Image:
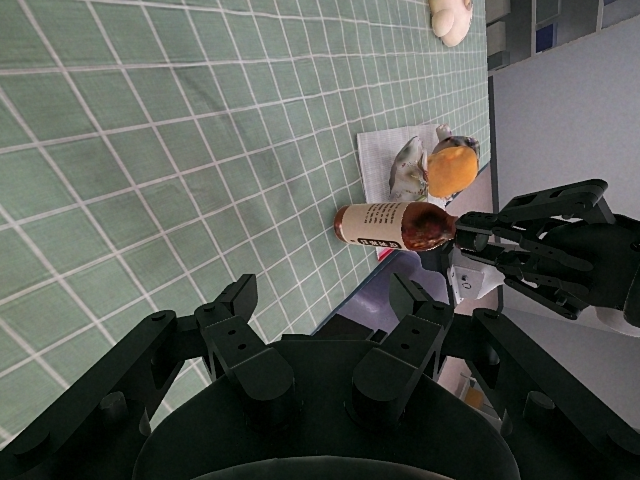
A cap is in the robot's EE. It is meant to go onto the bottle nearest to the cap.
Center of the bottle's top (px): (456, 227)
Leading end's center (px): (462, 235)
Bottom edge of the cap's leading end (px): (459, 249)
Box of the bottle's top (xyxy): [451, 216, 460, 239]
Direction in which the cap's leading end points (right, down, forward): [-0.48, -0.21, 0.85]
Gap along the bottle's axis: 4.7 mm
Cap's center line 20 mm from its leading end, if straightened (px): (483, 236)
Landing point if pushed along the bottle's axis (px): (458, 234)
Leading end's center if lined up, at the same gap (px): (460, 227)

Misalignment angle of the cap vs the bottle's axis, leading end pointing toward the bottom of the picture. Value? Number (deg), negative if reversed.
-7.8

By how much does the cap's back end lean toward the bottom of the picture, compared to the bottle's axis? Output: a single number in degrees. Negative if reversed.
7.8

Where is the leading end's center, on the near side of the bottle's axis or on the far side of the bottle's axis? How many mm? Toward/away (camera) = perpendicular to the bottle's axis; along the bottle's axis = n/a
Hard to tell from this view: somewhere between 3.0 mm to the far side and 17.0 mm to the far side. A closer look or another angle would help.

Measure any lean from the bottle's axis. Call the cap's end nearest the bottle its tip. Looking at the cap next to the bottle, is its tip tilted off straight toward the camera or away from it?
Its tip is tilted off away from the camera.

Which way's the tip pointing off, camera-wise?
Away from the camera.
